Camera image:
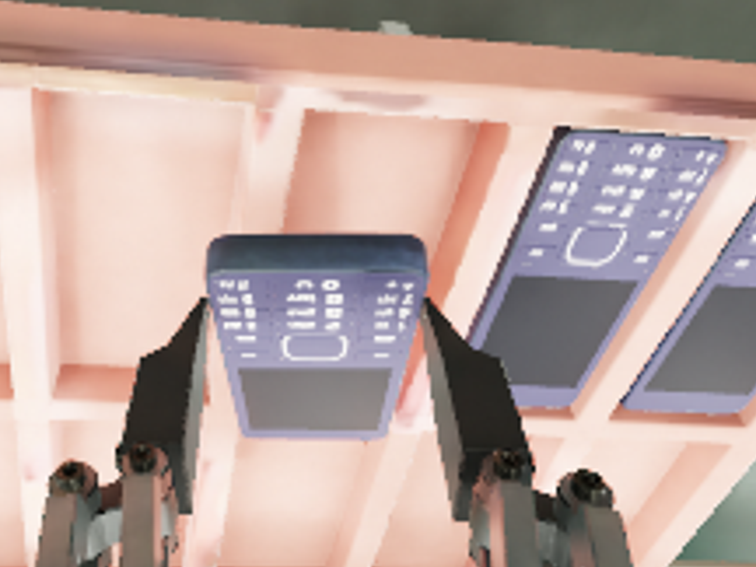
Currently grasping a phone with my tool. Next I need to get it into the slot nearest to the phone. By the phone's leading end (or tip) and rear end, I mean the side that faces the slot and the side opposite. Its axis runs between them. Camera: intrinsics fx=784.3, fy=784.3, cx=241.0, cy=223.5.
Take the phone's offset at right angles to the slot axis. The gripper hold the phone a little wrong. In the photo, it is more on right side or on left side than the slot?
Left side
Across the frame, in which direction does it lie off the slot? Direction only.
left
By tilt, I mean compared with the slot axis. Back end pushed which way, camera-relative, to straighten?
Toward the camera.
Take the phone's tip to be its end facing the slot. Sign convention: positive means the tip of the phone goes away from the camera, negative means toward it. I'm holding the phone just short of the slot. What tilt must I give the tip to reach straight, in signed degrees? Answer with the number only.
17
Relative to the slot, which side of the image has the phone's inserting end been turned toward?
Right
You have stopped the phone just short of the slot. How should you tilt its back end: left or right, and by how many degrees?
Right, 8°
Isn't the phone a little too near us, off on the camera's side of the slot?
Yes
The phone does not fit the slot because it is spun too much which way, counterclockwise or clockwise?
counterclockwise
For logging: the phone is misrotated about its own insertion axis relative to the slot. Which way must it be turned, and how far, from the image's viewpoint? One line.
clockwise 11 degrees
